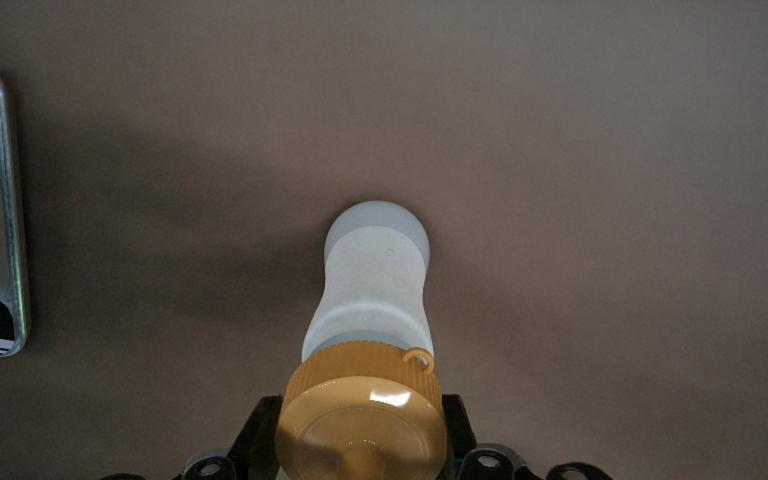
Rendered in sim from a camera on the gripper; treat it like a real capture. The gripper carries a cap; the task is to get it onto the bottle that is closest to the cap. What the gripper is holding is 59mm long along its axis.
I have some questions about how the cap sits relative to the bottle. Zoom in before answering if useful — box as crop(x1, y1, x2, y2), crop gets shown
crop(250, 200, 530, 480)
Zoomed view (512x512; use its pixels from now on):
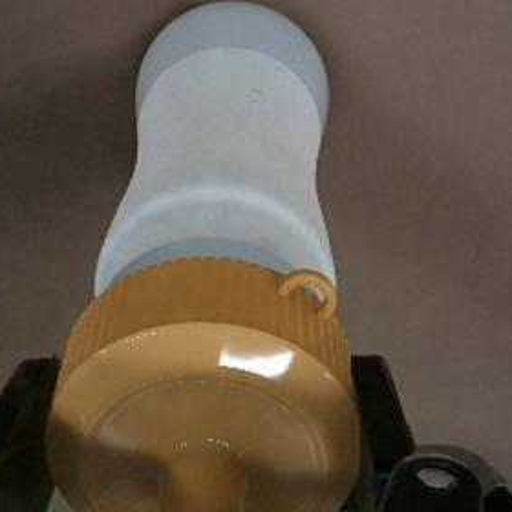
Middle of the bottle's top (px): [214, 304]
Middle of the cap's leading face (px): [208, 376]
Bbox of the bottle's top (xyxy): [96, 197, 332, 401]
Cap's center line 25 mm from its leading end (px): [202, 490]
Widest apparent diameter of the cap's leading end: 287 px
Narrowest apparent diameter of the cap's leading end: 226 px
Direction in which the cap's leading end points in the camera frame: [0.00, -0.38, 0.93]
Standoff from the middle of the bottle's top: 23.3 mm
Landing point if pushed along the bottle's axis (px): [215, 303]
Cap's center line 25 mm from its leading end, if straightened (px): [199, 482]

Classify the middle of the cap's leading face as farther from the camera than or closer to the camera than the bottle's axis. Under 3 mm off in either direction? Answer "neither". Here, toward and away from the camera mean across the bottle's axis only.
neither

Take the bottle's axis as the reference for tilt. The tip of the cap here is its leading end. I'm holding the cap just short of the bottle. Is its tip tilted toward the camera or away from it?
Toward the camera.

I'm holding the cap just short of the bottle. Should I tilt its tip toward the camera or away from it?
Away from the camera.
